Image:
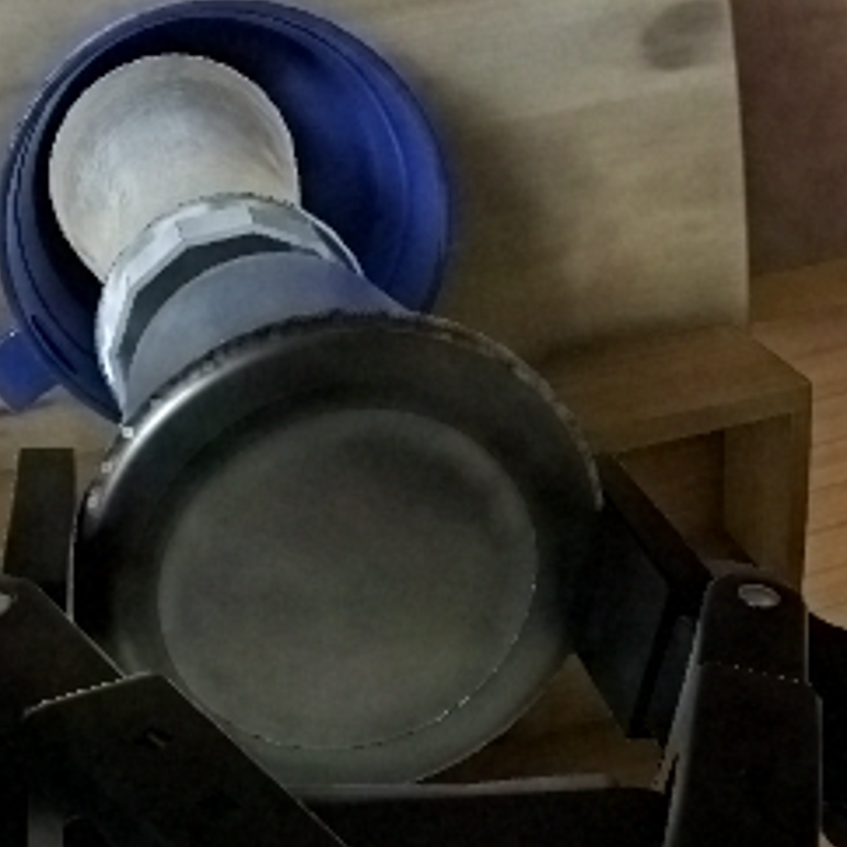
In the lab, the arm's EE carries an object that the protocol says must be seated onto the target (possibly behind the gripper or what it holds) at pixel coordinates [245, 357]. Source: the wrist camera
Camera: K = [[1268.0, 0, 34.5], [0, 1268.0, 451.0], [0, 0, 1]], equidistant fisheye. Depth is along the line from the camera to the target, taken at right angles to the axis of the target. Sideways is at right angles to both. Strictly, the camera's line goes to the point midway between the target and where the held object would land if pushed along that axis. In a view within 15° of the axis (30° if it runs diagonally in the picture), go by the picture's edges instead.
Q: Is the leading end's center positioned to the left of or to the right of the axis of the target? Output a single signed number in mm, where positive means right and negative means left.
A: 2.1
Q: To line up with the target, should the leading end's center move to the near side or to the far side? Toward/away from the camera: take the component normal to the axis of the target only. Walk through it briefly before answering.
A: Leading end at (275, 398), target at (245, 357)
Gap along the axis ≈ 2.9 mm
Pushed straight on, it lands at (272, 391)
Its miss has a component of 41.3 px to the far side
Scale that way ≈ 5.76 px/mm
Offset = 41.3 / 5.76 = 7.2 mm
So: near side
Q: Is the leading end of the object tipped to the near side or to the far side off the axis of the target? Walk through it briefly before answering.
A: If it were straight, the object would be seen about 24° from end-on
It's seen about 22° from end-on
Its rear end leans 24 - 22 = 2° to the near side, so its leading end points to the far side
So: far side
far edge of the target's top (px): (291, 472)
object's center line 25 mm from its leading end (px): (300, 459)
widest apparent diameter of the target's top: 271 px
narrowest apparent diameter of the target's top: 251 px
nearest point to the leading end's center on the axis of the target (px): (247, 364)
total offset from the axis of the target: 7.5 mm
